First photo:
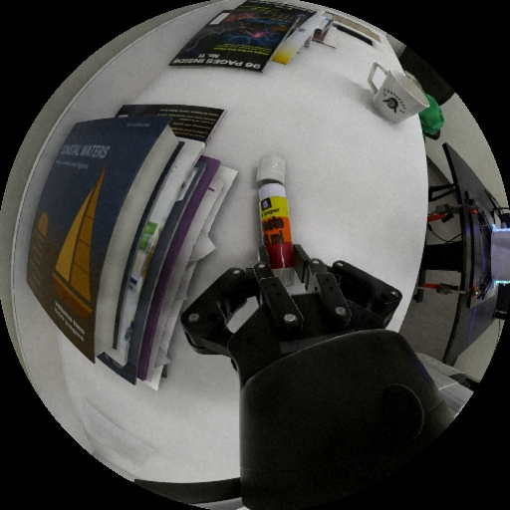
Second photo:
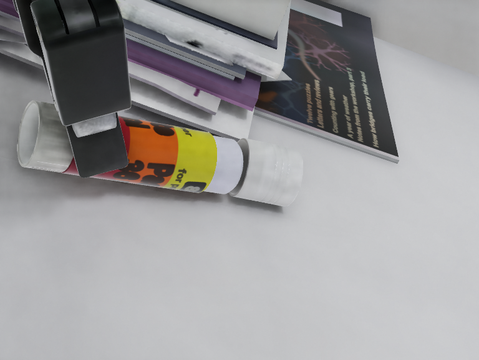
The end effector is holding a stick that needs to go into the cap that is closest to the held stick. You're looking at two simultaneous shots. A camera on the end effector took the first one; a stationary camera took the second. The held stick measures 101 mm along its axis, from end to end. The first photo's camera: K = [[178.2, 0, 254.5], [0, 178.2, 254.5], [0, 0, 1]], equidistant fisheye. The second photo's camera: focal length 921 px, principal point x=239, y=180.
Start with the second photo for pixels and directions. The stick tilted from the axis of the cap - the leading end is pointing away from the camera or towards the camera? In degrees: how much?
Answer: away, 10°

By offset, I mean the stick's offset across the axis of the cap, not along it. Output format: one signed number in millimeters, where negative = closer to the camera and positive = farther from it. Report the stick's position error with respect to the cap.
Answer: -1.9

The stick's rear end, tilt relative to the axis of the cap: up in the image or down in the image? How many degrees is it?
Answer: down, 2°

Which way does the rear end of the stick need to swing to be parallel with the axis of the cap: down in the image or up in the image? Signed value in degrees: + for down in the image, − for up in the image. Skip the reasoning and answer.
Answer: -2
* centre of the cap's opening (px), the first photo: x=270, y=184
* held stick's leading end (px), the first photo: x=271, y=188
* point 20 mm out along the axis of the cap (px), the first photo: x=268, y=201
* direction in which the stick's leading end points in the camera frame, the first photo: [-0.08, -0.99, 0.07]
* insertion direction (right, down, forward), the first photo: [0.09, -1.00, 0.01]
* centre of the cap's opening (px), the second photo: x=237, y=167
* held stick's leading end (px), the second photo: x=230, y=167
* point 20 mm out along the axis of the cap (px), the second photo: x=199, y=159
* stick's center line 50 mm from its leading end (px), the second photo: x=136, y=151
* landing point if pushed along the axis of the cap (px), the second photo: x=238, y=168
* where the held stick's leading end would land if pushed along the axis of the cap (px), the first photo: x=271, y=184
